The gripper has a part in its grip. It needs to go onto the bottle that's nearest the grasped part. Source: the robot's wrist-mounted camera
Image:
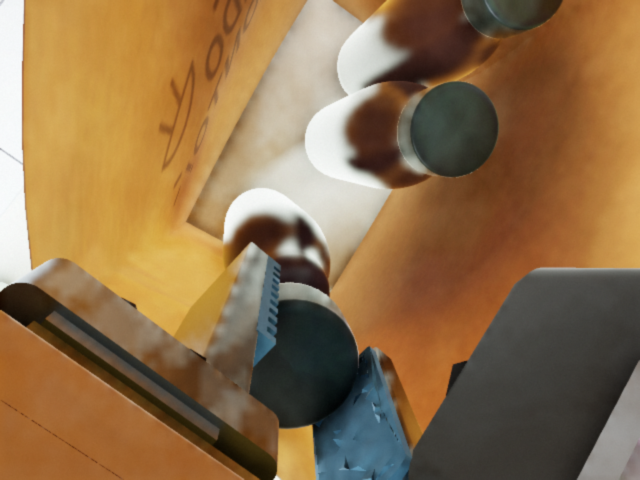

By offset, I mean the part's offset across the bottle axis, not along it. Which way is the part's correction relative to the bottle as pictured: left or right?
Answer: Right
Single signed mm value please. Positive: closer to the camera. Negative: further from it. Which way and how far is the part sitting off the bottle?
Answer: 3.2
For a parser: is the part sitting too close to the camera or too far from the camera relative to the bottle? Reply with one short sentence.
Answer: It is too close to the camera.
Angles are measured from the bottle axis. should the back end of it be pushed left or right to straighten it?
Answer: right
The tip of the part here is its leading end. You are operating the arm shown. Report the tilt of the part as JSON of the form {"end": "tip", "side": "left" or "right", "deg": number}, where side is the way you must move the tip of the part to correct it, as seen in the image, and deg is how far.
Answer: {"end": "tip", "side": "left", "deg": 3}
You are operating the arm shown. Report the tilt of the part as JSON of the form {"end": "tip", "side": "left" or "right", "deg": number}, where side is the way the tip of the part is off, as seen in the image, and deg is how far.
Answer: {"end": "tip", "side": "right", "deg": 3}
